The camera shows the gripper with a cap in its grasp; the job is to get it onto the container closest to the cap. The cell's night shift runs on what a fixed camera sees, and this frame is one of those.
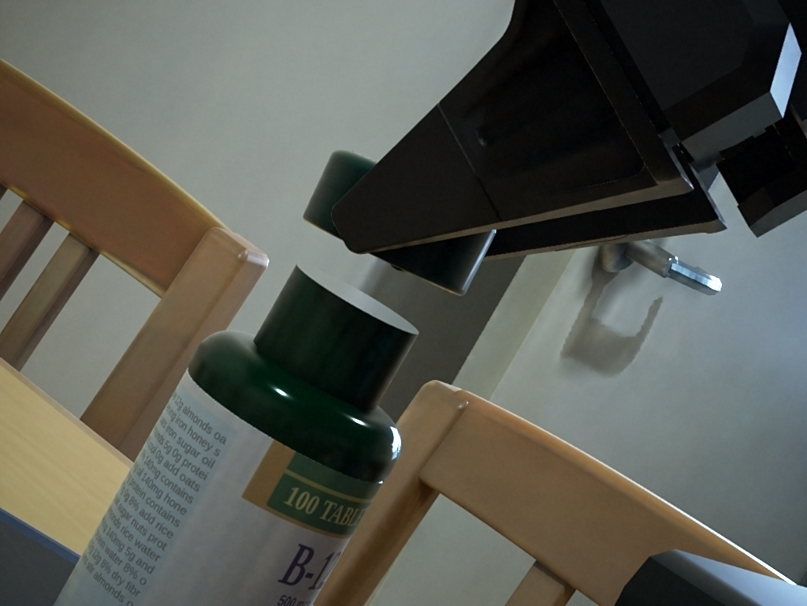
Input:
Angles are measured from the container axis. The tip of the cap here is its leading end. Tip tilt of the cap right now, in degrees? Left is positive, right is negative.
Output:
-4°
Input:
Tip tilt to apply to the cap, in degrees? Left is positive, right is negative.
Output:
+4°
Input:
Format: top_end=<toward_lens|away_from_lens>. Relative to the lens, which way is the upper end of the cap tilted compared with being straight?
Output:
top_end=away_from_lens
